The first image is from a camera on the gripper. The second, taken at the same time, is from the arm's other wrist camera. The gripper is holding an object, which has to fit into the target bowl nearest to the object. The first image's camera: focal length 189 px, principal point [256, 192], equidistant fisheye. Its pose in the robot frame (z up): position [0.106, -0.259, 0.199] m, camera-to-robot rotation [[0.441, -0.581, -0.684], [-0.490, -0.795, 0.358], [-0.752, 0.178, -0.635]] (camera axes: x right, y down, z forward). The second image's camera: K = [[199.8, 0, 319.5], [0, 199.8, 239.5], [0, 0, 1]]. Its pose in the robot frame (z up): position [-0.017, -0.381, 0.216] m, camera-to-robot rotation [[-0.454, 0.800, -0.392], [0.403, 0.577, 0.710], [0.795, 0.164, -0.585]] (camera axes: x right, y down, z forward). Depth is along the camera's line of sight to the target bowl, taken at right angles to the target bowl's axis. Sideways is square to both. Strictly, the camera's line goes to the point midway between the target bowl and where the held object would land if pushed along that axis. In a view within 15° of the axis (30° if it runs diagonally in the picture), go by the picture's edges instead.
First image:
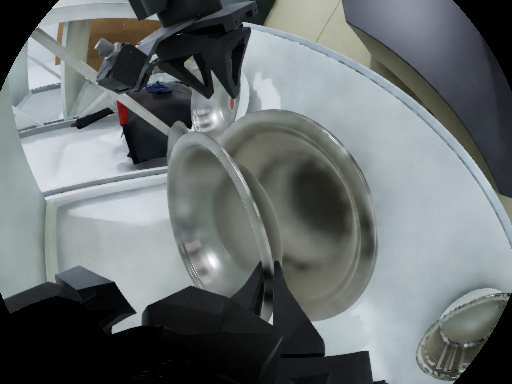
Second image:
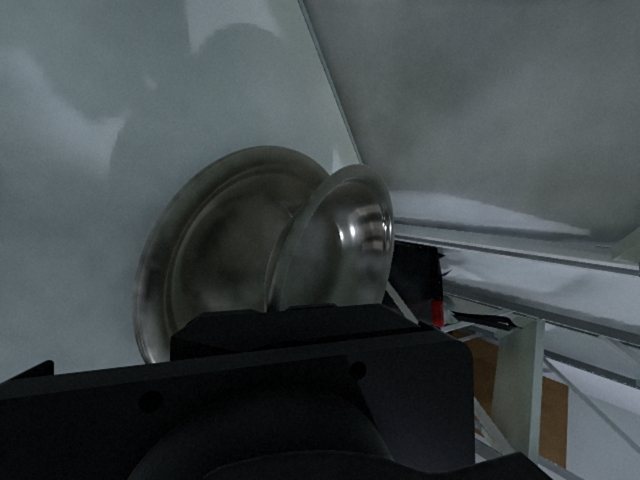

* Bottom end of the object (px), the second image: [312, 266]
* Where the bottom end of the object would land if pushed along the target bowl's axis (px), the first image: [245, 224]
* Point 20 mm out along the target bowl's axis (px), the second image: [304, 279]
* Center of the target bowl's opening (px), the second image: [290, 273]
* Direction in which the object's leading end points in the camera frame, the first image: [0.75, -0.17, 0.64]
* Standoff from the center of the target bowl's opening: 6.4 mm

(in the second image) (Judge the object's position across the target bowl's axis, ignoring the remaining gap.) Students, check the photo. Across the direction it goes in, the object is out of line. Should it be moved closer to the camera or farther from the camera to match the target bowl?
Closer

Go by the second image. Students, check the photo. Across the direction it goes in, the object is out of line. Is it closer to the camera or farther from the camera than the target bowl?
Farther
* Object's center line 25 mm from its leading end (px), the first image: [223, 231]
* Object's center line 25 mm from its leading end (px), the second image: [329, 271]
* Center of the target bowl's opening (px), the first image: [260, 229]
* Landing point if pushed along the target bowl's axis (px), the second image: [308, 264]

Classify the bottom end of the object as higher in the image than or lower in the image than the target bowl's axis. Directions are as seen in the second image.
Higher

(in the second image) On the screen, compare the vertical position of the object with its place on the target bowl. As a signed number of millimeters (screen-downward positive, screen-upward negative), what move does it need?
+15.7 mm
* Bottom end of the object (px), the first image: [240, 225]

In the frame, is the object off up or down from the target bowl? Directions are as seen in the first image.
up

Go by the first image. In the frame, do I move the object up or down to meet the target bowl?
down
